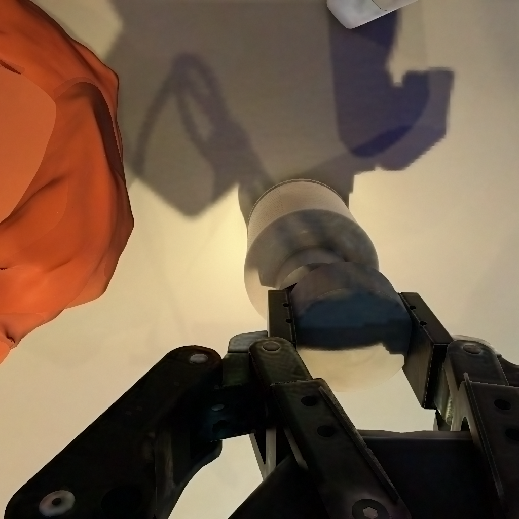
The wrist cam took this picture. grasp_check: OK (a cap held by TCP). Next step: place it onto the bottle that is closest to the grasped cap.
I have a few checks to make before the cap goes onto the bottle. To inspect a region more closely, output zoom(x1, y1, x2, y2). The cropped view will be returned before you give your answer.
zoom(230, 200, 440, 410)
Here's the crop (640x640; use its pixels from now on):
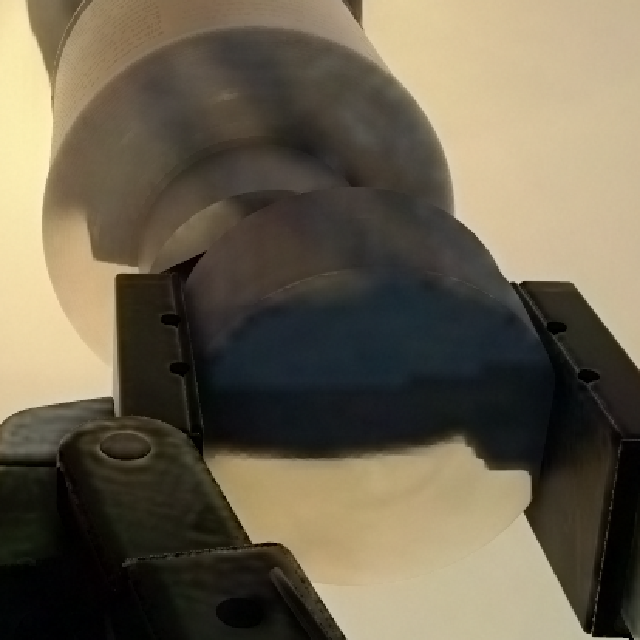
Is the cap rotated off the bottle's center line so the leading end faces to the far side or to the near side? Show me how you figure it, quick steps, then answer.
Leading end at (340, 338)
10 mm back along its center line: (353, 388)
If it were straight, that would be at (355, 379)
The difference has a component of 7.9 px to the far side
At about 8.27 px/mm, that's 7.9 / 8.27 = 1.0 mm
Its back end leans asin(1.0 / 10) = 6° that way, so its leading end points to the near side
So: near side
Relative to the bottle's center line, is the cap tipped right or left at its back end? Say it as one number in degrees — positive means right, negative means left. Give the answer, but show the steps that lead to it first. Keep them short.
Leading end at (340, 338)
10 mm back along its center line: (353, 388)
If it were straight, that would be at (355, 379)
The difference has a component of 3.8 px left
At about 9.43 px/mm, that's 3.8 / 9.43 = 0.4 mm
Its back end leans asin(0.4 / 10) = 2° that way, so its leading end points right
So: -2
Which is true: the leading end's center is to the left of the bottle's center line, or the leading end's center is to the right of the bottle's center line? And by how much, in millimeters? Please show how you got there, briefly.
Leading end at (340, 338), bottle at (269, 309)
Gap along the axis ≈ 12.9 mm
Pushed straight on, it lands at (323, 291)
Its miss has a component of 56.8 px right
Scale that way ≈ 8.29 px/mm
Offset = 56.8 / 8.29 = 6.9 mm
So: right, 6.9 mm
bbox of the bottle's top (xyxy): [141, 189, 398, 422]
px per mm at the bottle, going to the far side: 7.4
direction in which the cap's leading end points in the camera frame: [0.01, -0.44, 0.90]
